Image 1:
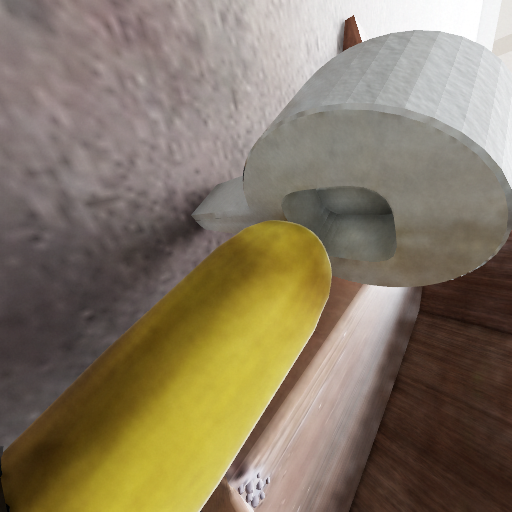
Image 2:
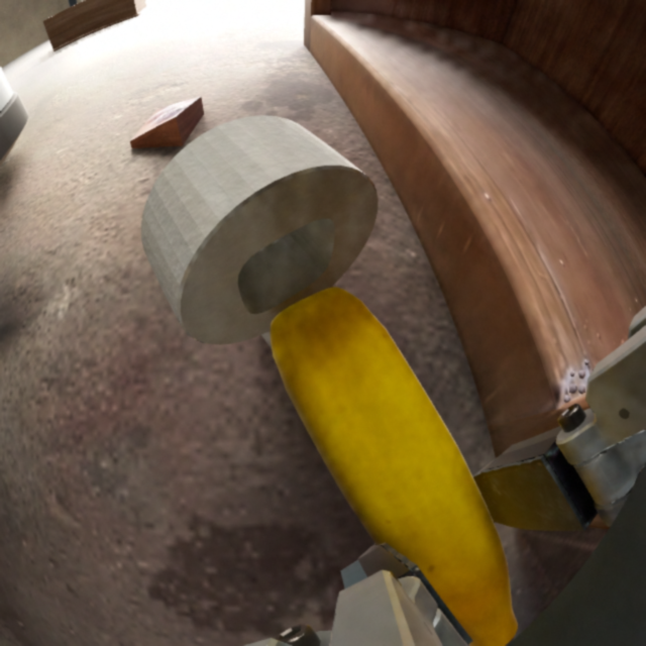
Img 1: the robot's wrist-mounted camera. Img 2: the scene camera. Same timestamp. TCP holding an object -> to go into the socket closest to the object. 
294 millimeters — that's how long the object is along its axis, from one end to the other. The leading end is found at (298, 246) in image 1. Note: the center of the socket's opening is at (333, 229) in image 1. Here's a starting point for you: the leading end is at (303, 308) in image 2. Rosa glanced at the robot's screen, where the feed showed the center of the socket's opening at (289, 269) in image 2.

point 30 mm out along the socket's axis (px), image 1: (290, 315)
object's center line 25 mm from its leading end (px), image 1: (246, 307)
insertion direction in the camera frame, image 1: [0.51, -0.80, 0.33]
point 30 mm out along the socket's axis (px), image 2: (356, 351)
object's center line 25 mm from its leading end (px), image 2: (346, 383)
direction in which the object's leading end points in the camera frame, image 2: [-0.49, -0.85, 0.21]
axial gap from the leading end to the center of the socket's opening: 9.2 mm
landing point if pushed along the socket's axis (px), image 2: (285, 286)
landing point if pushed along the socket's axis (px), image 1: (309, 224)

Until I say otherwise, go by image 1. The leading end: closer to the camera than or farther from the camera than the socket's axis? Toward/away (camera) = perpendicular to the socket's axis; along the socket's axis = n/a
farther

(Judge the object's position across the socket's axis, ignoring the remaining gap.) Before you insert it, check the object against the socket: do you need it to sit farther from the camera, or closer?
Closer

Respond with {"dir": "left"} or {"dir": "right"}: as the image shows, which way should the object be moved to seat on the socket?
{"dir": "right"}

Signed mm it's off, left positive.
7.3 mm

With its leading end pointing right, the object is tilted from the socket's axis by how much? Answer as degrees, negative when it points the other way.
10

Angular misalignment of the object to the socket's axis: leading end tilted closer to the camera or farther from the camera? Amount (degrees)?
2 deg farther

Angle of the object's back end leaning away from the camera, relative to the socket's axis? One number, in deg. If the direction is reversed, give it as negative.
-2

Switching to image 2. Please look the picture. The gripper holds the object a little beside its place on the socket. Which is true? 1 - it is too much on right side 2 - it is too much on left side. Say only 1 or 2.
2

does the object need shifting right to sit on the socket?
yes
